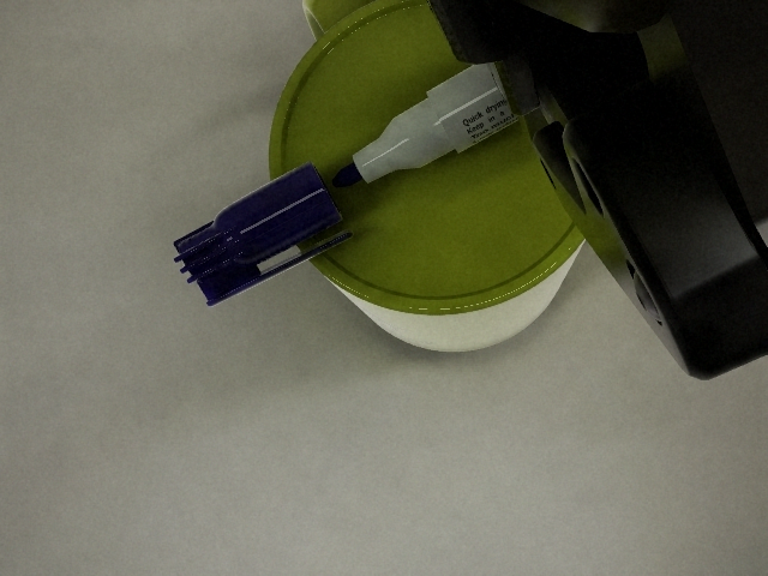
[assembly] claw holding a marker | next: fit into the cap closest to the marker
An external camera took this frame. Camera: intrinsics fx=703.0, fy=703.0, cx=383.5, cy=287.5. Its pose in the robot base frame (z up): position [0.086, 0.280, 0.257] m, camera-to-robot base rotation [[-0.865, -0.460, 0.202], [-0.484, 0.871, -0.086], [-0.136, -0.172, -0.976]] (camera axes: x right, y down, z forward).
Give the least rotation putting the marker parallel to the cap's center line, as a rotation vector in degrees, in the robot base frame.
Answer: [9, -6, 3]
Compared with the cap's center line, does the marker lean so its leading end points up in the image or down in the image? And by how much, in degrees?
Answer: Down, 1 degree
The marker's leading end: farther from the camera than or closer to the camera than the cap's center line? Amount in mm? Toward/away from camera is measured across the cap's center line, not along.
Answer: Can't tell exactly from this view: somewhere between 6 mm closer and 24 mm farther. I'd look again from closer, or from another side.
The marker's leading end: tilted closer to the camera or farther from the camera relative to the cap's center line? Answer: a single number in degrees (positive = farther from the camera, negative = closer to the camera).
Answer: 11
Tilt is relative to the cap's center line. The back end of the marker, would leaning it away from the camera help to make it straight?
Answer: Yes
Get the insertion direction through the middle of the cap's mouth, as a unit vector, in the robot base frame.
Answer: [0.55, 0.83, 0.01]
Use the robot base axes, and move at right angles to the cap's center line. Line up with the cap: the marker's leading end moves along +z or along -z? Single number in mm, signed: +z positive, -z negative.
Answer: -2
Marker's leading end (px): (332, 185)
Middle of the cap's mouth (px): (327, 189)
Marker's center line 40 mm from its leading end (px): (489, 96)
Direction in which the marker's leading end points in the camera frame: [-0.87, 0.45, 0.22]
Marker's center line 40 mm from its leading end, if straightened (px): (487, 101)
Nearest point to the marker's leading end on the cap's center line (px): (333, 186)
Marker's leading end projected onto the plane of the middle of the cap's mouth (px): (326, 188)
